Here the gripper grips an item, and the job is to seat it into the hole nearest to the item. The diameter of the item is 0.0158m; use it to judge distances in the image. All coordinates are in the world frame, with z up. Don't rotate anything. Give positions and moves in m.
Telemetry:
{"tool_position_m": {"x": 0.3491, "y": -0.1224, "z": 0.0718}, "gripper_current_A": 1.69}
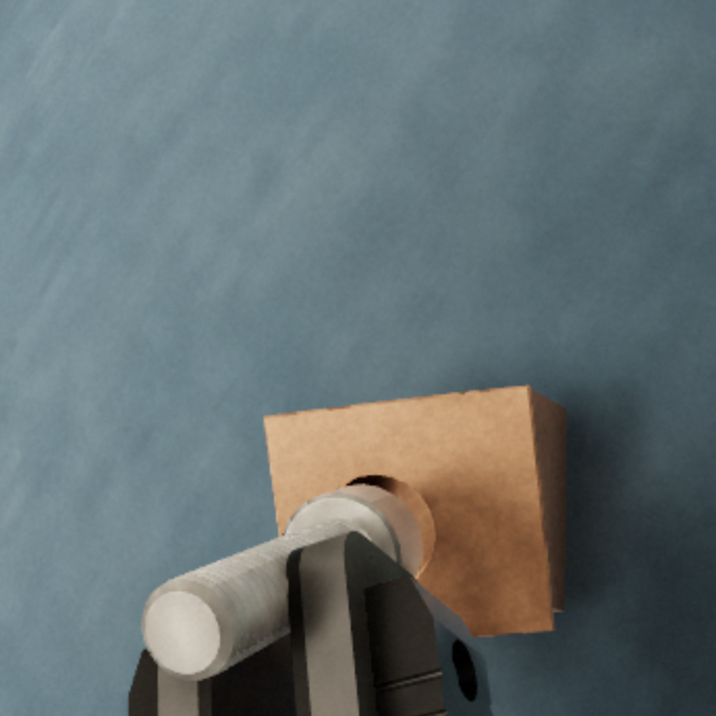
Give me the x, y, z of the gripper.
{"x": 0.3491, "y": -0.1224, "z": 0.0718}
